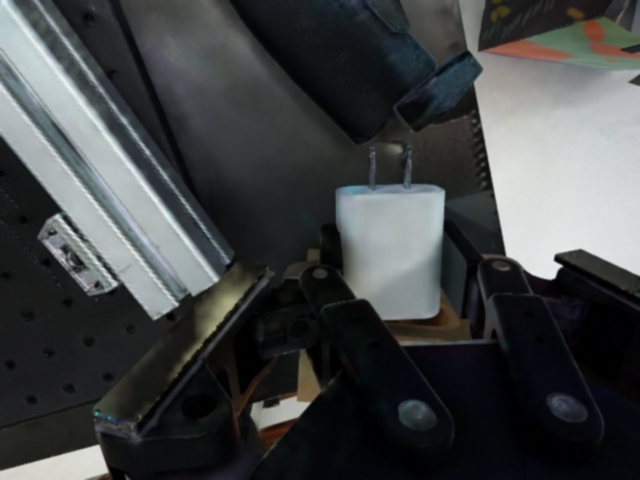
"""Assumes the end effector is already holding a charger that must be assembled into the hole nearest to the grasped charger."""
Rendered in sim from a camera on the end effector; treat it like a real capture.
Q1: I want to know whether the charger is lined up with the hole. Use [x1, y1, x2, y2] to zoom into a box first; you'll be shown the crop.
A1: [240, 70, 560, 390]
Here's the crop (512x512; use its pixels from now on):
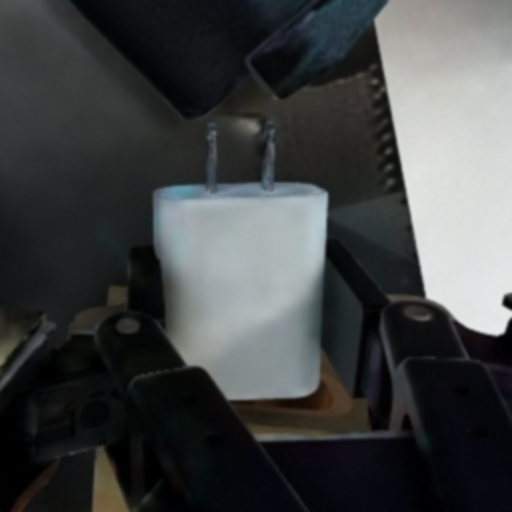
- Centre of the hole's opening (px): (255, 383)
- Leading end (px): (236, 380)
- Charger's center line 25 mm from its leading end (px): (237, 283)
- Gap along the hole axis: 4.7 mm
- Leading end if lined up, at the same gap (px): (258, 367)
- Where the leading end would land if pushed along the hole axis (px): (233, 397)

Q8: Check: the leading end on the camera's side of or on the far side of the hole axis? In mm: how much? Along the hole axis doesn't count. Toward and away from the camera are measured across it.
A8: 10.5 mm to the camera's side

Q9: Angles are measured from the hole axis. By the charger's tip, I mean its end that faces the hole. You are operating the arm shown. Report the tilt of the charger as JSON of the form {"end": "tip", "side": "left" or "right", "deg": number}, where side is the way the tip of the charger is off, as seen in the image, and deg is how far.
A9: {"end": "tip", "side": "right", "deg": 8}

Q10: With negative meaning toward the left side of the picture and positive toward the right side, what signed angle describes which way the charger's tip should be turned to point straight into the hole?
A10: -8°

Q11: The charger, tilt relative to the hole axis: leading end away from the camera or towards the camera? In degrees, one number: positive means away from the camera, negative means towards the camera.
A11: -1
